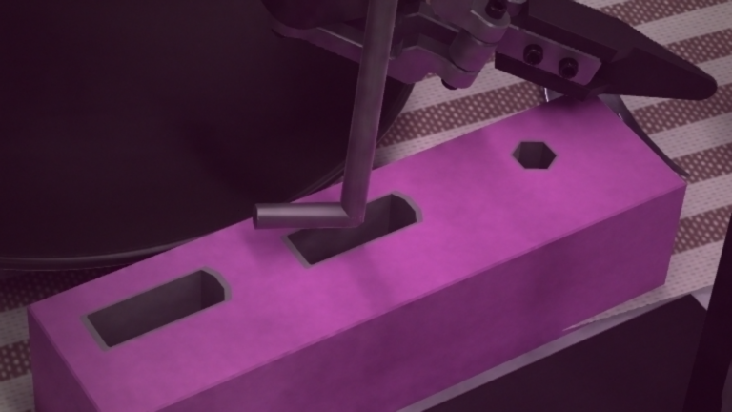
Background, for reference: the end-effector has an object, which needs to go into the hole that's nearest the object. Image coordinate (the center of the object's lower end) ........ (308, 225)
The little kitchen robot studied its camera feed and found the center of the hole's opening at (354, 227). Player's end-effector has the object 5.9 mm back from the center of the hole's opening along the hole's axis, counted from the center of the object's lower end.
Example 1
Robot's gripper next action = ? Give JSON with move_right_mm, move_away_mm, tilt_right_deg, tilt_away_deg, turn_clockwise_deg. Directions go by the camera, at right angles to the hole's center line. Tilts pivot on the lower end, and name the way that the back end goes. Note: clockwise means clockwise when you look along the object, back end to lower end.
{"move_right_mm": 11.5, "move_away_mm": 6.1, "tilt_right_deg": -4, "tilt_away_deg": -9, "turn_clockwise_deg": -21}
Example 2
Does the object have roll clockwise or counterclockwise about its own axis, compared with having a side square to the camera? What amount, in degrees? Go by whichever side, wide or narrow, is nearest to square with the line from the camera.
Counterclockwise, 15°
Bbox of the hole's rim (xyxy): [288, 194, 416, 265]
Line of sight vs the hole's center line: 45°
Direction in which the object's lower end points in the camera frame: [-0.13, 0.81, 0.58]
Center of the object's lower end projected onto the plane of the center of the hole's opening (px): (307, 242)
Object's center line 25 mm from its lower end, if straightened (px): (311, 150)
